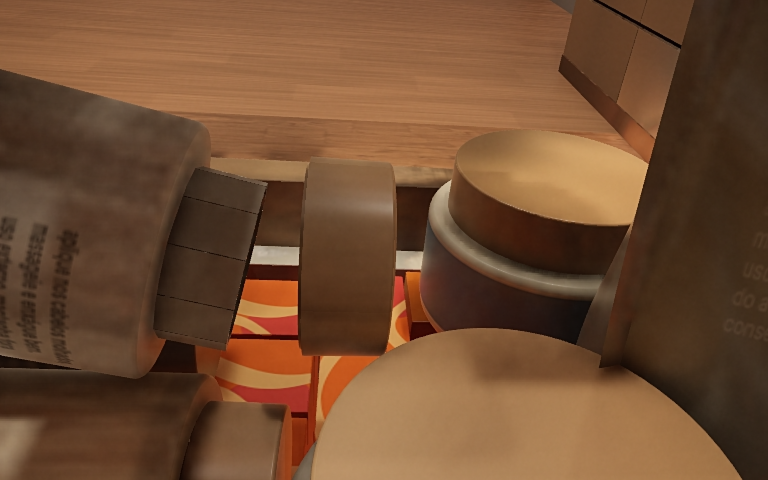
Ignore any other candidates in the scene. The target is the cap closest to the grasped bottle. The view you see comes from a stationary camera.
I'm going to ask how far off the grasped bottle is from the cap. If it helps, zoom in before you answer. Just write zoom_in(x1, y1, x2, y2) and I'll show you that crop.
zoom_in(0, 80, 400, 480)
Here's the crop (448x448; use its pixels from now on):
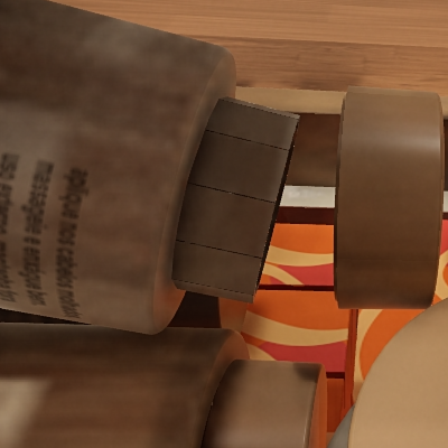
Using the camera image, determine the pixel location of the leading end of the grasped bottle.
[277, 207]
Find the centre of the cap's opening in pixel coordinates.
[341, 196]
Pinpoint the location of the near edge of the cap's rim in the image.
[335, 195]
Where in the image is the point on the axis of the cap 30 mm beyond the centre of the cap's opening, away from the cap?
[192, 190]
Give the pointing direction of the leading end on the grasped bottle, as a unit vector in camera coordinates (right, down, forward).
[0.96, 0.23, 0.19]
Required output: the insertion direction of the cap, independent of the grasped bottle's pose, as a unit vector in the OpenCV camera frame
[1.00, 0.04, 0.08]
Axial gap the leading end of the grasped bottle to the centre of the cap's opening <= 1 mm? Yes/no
no
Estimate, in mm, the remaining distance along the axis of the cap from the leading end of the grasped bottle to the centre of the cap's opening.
13 mm
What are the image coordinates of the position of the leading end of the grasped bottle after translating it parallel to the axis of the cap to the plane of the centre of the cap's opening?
[341, 210]
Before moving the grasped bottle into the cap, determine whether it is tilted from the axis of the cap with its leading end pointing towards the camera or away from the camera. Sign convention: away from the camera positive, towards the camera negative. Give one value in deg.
7
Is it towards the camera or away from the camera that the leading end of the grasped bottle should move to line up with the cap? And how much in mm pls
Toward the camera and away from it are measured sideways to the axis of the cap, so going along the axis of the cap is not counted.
Unclear from this view: probably between 10 mm towards and 8 mm away. I'd look again from closer, or from another side.
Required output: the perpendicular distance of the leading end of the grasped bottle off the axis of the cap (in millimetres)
3
